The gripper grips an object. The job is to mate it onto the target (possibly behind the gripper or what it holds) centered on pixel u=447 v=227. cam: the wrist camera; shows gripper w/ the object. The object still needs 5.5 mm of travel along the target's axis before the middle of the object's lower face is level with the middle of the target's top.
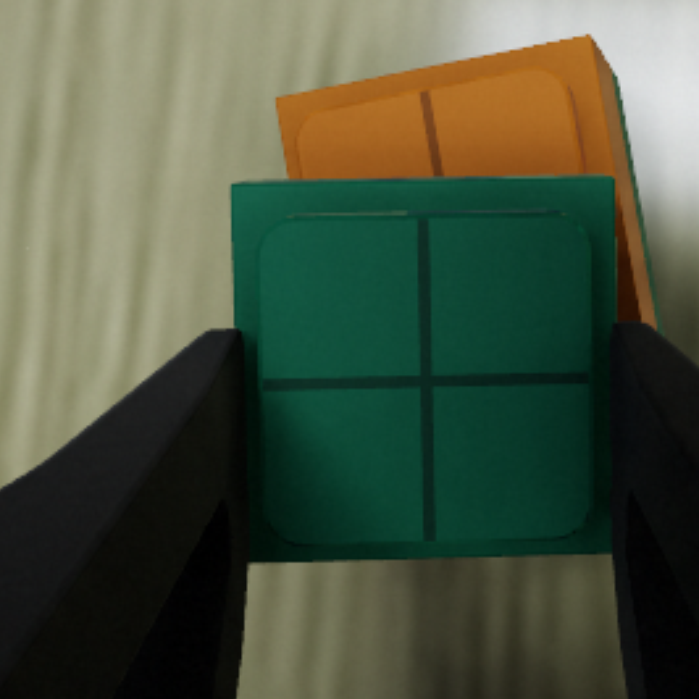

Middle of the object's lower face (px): (428, 355)
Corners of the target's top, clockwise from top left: (286, 112), (564, 56), (615, 346), (332, 394)
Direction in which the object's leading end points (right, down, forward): [-0.04, -0.07, 1.00]
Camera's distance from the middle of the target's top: 13.9 cm
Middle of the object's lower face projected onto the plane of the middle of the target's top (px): (441, 352)
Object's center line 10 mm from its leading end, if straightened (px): (402, 361)
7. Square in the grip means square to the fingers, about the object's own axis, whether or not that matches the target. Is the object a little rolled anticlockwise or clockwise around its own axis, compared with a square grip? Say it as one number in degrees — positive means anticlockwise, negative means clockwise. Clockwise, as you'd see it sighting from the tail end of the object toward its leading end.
0
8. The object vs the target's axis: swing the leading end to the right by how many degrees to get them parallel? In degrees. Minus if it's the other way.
12
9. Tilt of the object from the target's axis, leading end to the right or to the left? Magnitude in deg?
Left, 12 deg
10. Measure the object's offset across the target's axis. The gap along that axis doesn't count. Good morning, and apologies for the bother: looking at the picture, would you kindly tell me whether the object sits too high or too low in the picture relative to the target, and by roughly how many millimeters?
Too low, by 12 mm
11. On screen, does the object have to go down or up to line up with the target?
Up
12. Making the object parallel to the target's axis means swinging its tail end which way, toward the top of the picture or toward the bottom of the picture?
Up
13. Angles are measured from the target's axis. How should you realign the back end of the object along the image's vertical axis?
Tilt it up
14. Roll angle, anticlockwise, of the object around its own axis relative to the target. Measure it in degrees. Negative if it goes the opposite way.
-9
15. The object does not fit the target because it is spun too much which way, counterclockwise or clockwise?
clockwise
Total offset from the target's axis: 12 mm
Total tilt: 13 deg
